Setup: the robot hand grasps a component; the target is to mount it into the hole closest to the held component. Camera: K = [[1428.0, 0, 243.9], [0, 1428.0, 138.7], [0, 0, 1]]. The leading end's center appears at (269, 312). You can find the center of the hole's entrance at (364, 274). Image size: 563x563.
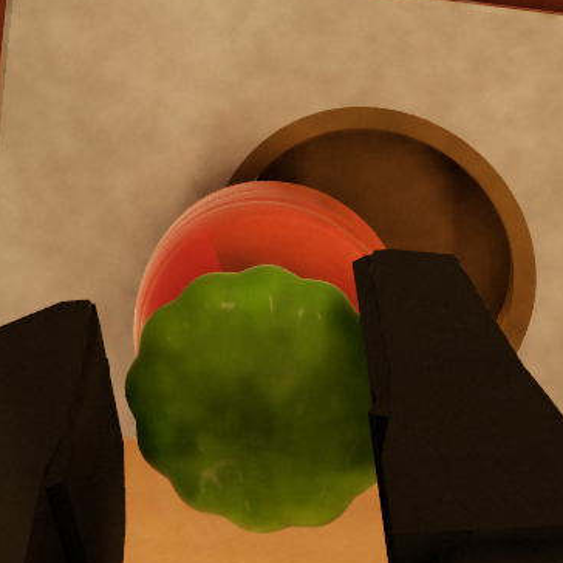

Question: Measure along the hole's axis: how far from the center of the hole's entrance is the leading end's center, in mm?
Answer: Unclear from nearly end-on: about 0 to 14 mm. A side view would help.
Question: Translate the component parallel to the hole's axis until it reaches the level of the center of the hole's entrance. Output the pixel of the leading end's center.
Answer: (275, 299)
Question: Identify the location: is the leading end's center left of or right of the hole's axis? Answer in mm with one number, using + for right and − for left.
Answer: -12.8
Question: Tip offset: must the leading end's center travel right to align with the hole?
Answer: Yes
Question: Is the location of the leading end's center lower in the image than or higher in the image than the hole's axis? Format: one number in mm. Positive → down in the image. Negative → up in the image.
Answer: 4.1
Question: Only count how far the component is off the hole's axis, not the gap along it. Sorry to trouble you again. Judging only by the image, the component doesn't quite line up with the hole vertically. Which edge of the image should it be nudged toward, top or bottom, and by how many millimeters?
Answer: Top, 4.1 mm
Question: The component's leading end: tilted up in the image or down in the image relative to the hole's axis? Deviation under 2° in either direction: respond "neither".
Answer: neither
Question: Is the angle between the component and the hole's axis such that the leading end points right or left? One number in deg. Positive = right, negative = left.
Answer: -4.9
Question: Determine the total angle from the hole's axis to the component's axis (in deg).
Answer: 4.9°
